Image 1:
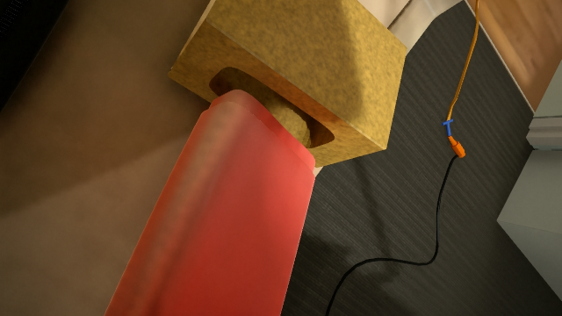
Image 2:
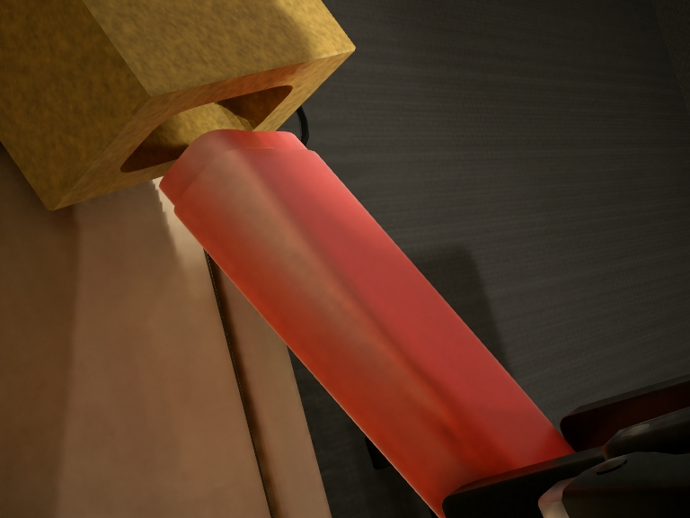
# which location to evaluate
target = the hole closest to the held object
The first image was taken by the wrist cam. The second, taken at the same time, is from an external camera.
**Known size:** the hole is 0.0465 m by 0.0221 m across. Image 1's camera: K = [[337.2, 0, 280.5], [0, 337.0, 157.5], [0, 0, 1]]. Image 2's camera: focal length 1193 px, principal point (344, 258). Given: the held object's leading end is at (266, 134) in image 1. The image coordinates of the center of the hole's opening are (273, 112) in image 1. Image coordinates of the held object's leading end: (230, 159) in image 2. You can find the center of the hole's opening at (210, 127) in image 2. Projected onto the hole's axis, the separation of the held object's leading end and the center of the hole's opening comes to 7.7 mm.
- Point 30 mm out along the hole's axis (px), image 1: (243, 190)
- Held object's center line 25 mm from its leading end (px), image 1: (243, 196)
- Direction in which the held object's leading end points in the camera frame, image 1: [0.25, -0.80, 0.54]
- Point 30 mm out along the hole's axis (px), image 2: (291, 240)
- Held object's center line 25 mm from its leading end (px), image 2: (304, 245)
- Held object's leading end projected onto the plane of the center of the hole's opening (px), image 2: (209, 131)
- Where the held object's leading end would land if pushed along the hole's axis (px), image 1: (273, 116)
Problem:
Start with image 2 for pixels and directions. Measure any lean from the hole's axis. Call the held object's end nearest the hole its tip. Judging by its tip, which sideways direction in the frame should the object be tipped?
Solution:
Right
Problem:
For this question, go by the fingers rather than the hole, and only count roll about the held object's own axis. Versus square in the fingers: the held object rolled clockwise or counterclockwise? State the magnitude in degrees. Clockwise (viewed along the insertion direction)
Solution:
18° clockwise
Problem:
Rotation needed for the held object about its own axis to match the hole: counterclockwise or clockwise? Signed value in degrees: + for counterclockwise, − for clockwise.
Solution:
13
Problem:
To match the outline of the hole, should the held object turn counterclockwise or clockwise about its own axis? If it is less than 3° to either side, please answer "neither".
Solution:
Counterclockwise
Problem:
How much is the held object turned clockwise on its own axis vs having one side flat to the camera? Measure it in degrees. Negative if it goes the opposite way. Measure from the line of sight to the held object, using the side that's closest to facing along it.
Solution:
-23
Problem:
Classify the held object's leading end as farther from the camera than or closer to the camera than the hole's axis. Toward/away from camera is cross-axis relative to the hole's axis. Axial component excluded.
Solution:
Farther
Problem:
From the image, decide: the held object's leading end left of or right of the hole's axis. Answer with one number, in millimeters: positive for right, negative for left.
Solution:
-0.7
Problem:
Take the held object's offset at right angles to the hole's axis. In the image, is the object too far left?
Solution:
Yes
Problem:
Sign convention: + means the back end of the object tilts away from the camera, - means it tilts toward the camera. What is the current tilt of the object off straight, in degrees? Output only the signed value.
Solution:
-7
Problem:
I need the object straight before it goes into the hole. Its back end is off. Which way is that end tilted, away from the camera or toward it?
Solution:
Toward the camera.
